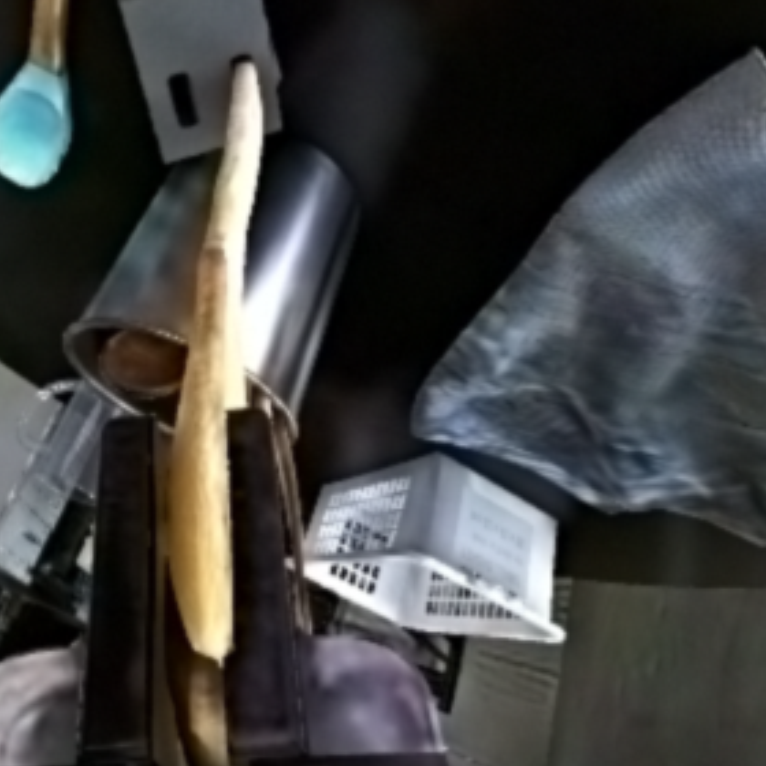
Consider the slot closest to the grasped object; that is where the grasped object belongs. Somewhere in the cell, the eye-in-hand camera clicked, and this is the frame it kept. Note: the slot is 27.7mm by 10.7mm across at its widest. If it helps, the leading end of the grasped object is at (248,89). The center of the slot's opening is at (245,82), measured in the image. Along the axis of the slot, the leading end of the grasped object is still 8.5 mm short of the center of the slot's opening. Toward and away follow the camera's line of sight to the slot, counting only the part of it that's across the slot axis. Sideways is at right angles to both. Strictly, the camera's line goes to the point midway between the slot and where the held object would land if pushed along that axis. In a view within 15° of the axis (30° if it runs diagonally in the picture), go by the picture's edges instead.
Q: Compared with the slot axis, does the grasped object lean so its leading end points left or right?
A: Right
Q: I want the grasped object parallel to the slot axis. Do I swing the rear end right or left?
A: Right
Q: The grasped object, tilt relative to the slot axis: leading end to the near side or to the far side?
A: Far side
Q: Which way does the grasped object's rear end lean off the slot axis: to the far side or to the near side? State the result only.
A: Near side
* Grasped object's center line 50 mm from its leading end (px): (245,119)
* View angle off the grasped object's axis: 13°
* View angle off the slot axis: 24°
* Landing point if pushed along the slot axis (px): (244,83)
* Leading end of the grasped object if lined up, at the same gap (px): (249,89)
